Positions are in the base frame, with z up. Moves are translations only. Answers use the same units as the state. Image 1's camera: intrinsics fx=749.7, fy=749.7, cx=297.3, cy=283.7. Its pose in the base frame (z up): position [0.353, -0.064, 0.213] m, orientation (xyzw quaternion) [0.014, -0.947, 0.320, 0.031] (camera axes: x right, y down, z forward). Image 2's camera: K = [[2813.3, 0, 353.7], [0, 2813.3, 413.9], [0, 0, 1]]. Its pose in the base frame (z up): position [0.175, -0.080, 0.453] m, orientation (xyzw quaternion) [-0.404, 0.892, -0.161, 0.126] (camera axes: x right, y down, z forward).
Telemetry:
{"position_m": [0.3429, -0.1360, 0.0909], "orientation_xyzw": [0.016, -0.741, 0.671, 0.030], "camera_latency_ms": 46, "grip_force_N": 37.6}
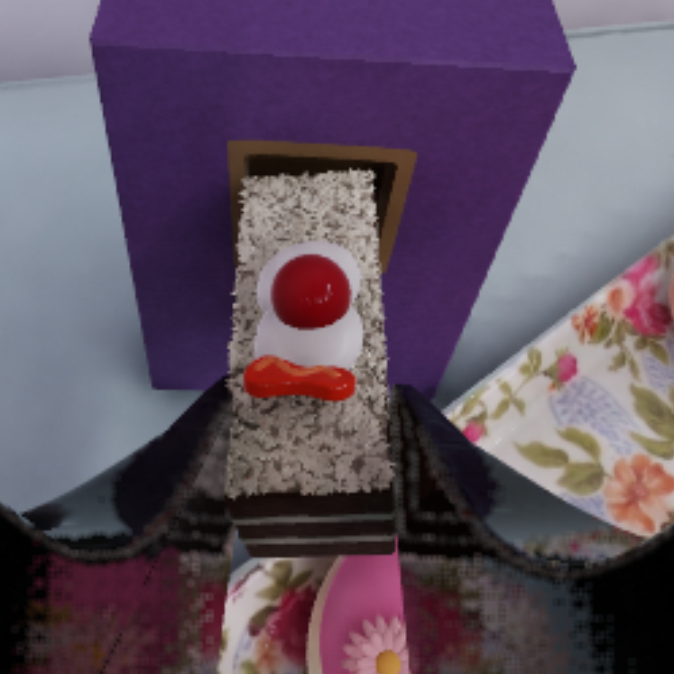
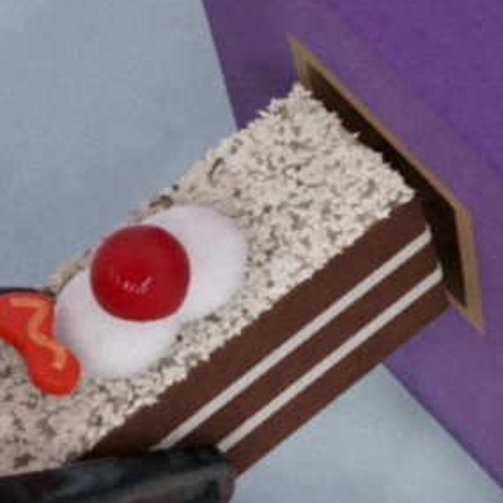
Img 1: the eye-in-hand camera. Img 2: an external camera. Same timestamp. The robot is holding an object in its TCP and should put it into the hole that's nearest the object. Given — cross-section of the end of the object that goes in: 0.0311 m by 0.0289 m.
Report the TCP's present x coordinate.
0.3429

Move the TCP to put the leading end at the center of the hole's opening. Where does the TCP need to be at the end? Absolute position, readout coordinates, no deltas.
[0.3424, -0.1374, 0.0910]

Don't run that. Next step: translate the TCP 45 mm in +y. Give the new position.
[0.3429, -0.0910, 0.0909]
